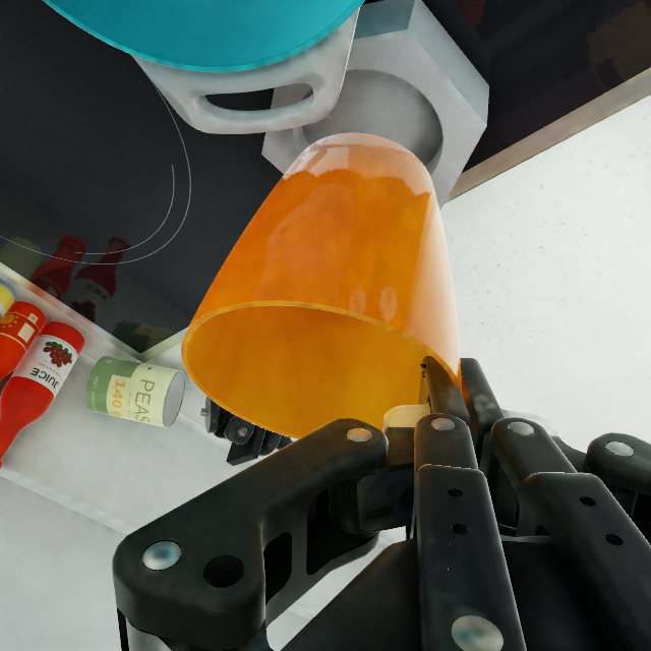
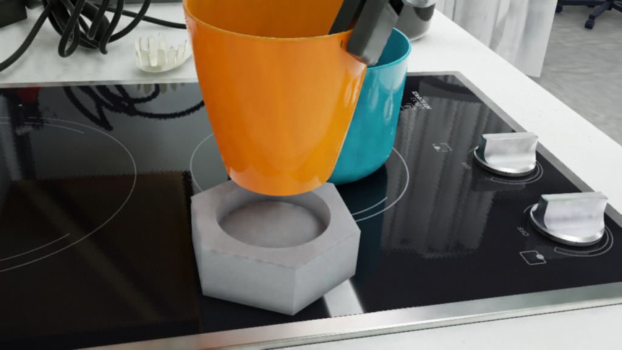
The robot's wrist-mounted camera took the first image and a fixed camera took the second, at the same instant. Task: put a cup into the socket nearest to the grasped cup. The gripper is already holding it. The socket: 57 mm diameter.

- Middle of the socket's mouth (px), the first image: [366, 141]
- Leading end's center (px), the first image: [361, 191]
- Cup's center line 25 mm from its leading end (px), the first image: [349, 244]
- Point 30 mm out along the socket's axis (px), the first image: [353, 191]
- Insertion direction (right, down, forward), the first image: [0.20, -0.77, 0.61]
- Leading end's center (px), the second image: [279, 165]
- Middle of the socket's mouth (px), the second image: [273, 212]
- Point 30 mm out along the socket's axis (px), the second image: [275, 160]
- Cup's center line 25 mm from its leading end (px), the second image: [280, 118]
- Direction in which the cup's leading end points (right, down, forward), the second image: [-0.03, 0.82, 0.57]
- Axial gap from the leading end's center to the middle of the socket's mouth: 29 mm
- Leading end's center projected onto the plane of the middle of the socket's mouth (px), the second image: [277, 215]
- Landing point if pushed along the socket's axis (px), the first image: [373, 144]

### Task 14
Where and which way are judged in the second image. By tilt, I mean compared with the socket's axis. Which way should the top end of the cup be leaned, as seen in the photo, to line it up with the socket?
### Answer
Right

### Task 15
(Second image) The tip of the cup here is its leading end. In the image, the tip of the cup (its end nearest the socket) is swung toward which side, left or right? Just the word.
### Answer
right

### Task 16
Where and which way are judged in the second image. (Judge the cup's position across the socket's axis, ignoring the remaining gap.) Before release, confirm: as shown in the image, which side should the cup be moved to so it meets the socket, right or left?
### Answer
Left

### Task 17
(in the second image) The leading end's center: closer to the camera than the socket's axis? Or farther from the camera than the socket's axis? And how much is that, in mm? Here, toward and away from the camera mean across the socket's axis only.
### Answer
2 mm closer

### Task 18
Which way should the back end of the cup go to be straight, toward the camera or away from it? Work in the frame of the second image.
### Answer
Away from the camera, by 4°.

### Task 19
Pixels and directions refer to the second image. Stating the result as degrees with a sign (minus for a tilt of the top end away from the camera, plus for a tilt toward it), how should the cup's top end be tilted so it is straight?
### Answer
-4°

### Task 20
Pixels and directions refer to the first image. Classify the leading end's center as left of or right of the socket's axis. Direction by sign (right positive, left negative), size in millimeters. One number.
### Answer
+3

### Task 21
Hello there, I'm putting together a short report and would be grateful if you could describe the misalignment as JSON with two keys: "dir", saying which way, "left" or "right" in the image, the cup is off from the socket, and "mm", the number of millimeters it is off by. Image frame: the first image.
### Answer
{"dir": "right", "mm": 3}
